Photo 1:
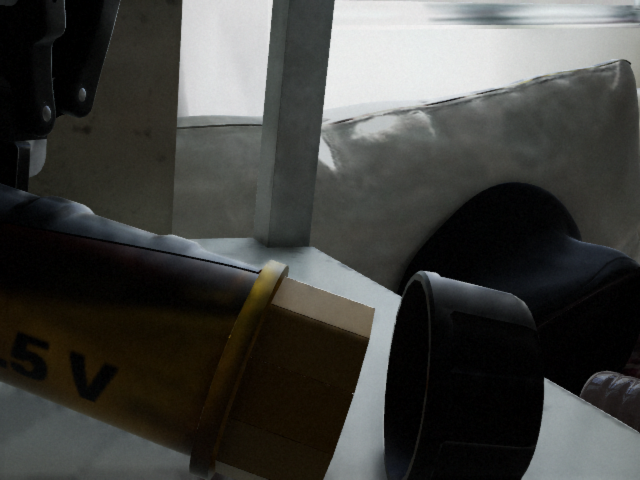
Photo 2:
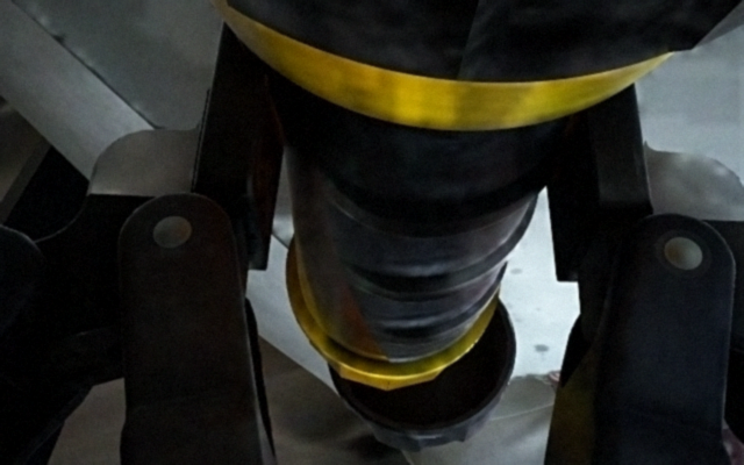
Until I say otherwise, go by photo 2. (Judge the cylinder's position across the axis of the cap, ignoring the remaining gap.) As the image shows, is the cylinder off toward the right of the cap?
No
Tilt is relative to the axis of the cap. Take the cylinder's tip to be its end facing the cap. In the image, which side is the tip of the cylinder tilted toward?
Left
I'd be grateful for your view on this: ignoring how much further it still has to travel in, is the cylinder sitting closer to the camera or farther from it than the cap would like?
farther
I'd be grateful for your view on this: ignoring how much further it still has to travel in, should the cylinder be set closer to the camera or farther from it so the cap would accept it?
closer
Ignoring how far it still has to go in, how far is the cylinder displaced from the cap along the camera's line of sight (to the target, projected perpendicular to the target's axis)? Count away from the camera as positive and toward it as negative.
+4.9 mm
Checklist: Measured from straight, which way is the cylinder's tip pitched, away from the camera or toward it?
The tip is pitched 10° away from the camera.
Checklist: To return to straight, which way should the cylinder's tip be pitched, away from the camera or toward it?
The tip should be pitched 10° toward the camera.
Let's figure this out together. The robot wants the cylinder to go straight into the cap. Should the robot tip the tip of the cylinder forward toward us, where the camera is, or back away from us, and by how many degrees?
Forward toward us, 10 degrees.
